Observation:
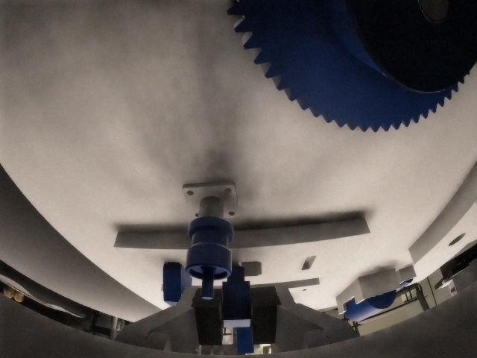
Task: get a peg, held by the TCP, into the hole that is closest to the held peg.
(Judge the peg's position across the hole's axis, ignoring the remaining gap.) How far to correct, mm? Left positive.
-7.4 mm
